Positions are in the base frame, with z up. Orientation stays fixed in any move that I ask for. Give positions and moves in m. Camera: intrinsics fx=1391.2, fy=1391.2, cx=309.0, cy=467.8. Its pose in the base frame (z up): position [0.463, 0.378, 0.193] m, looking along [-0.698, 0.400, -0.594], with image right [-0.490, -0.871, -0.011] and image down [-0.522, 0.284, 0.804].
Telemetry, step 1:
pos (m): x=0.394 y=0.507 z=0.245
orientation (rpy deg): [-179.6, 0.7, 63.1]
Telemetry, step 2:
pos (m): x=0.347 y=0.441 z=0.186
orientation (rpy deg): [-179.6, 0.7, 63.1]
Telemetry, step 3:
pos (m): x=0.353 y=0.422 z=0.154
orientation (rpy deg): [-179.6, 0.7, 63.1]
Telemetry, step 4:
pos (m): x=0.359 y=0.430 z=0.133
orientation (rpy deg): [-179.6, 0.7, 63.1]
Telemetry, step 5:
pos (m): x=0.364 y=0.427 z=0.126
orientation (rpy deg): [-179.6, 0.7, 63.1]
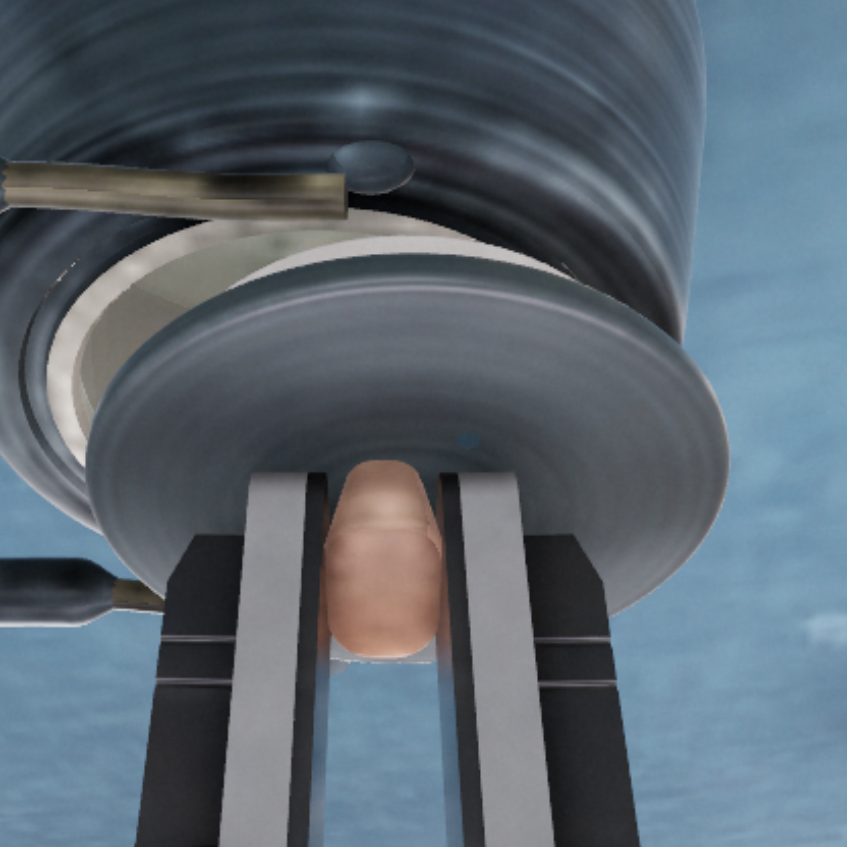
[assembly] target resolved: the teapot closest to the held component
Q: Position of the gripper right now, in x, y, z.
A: x=0.364 y=0.427 z=0.126
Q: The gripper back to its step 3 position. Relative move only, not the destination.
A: x=-0.011 y=-0.005 z=0.028
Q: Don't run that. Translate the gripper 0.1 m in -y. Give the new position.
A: x=0.364 y=0.327 z=0.126
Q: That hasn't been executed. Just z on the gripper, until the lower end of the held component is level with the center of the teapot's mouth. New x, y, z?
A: x=0.364 y=0.427 z=0.119
